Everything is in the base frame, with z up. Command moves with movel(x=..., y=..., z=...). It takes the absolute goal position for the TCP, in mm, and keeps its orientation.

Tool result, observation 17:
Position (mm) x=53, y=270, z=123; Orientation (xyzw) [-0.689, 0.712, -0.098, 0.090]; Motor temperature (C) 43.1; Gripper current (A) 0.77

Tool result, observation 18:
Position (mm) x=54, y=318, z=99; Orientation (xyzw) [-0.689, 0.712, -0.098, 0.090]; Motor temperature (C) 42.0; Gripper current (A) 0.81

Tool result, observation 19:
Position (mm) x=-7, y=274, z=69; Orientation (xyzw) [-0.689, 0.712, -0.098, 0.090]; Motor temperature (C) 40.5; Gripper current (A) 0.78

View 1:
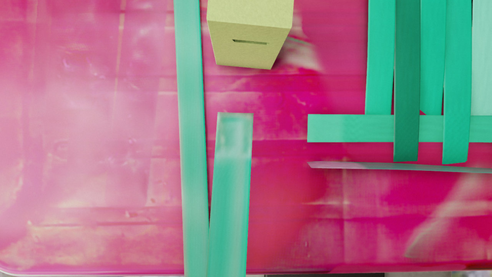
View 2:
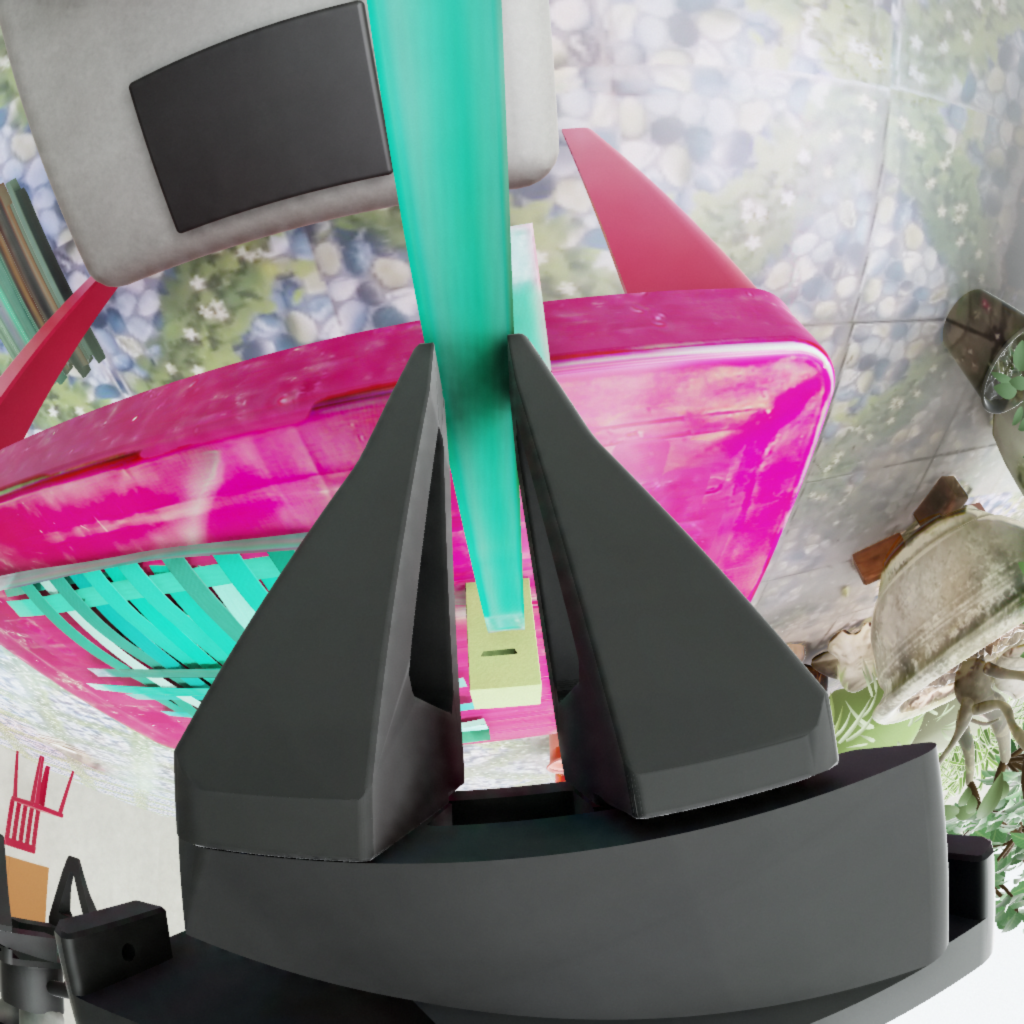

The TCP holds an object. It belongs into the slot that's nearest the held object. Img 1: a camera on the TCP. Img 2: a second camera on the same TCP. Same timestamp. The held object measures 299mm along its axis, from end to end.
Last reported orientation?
[-0.689, 0.712, -0.098, 0.090]

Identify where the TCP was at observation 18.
x=54, y=318, z=99

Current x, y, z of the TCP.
x=-7, y=274, z=69

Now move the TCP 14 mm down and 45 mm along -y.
movel(x=-7, y=229, z=55)
